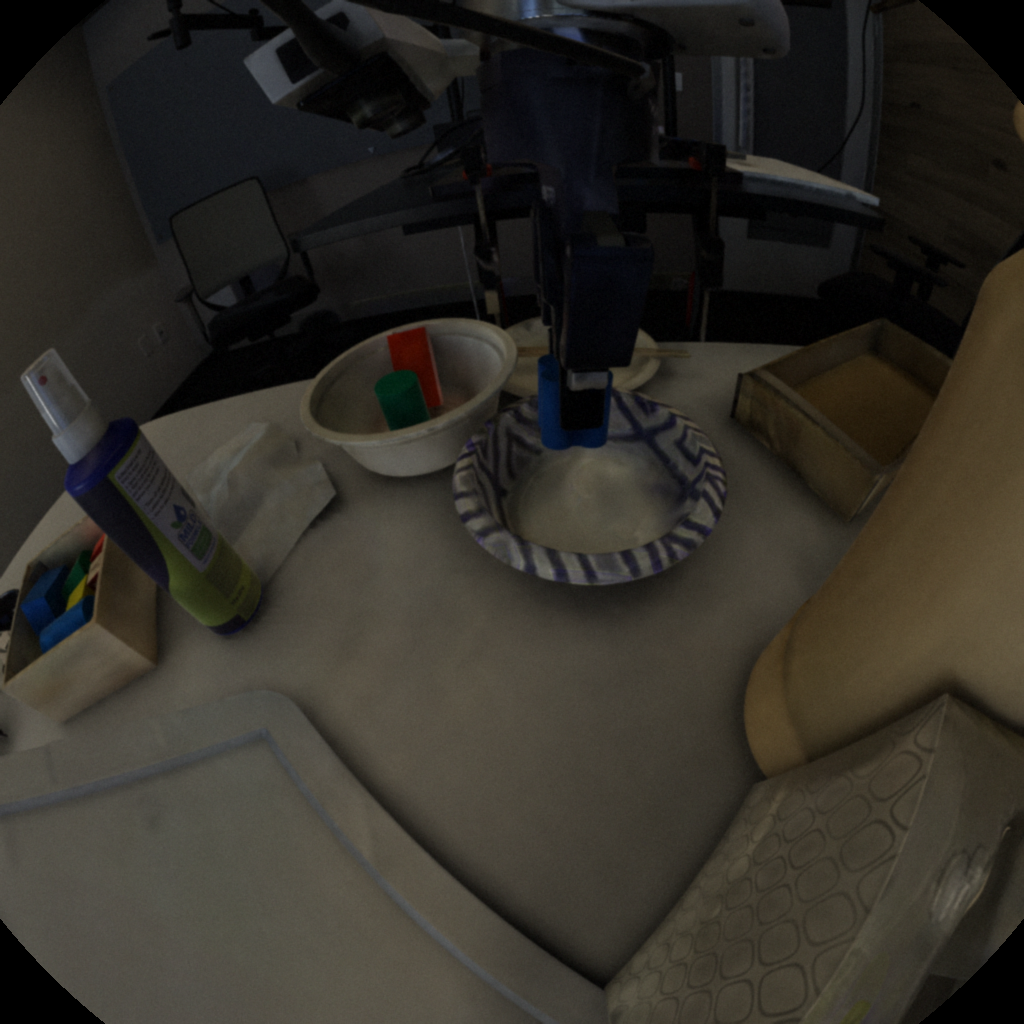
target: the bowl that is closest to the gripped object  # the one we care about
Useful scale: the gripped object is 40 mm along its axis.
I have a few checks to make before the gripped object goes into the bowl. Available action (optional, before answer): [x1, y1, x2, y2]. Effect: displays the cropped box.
[360, 210, 780, 630]
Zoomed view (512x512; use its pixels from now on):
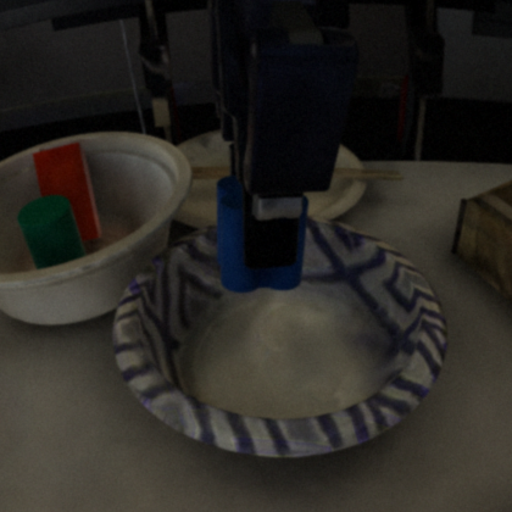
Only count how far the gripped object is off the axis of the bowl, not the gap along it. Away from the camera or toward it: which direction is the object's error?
Away from the camera.
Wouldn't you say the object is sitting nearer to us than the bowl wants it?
No
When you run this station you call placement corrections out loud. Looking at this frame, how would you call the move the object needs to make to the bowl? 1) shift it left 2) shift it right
2
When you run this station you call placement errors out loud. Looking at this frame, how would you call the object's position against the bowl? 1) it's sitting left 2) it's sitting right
1
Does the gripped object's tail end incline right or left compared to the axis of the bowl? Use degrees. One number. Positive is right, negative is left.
3.7
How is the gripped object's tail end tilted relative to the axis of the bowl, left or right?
right
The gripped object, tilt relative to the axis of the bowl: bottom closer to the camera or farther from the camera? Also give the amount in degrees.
6.9° closer
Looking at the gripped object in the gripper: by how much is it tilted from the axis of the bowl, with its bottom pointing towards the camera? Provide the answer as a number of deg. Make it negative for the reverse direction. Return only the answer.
6.9
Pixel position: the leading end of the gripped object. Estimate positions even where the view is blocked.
x=258, y=269
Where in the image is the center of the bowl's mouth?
x=280, y=301
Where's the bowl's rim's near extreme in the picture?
x=283, y=419
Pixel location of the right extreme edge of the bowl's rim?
x=419, y=300
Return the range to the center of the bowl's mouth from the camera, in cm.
24.4 cm
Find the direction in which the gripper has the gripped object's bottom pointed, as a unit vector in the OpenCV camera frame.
[0.05, 0.73, 0.68]
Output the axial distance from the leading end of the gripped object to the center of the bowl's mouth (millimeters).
5.3
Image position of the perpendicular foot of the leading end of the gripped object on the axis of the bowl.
x=280, y=292
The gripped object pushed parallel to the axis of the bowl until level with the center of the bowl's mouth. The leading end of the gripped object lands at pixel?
x=258, y=278
